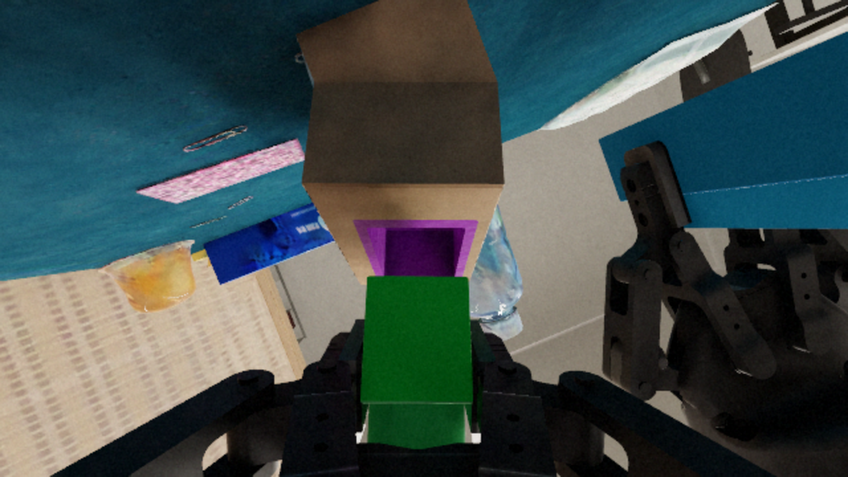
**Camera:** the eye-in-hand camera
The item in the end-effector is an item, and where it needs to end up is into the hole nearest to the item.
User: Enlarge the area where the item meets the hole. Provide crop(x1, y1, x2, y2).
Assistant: crop(210, 17, 670, 477)
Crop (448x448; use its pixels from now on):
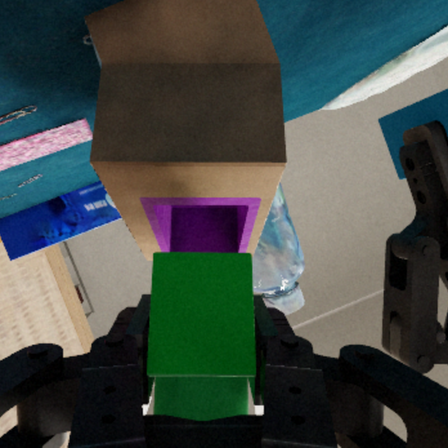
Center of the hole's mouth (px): (202, 233)
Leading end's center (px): (202, 274)
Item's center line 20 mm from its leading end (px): (201, 329)
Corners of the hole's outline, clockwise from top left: (152, 204), (249, 205), (238, 254), (169, 253)
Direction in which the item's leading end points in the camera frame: [0.00, -0.93, 0.36]
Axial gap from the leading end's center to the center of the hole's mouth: 23 mm
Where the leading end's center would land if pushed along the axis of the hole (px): (202, 217)
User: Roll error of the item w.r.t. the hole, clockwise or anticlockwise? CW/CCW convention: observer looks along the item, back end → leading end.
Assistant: Clockwise
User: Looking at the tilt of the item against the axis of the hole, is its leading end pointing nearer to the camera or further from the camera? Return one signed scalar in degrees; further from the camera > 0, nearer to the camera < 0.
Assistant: 0.1
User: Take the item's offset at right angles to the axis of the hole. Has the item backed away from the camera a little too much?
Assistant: No
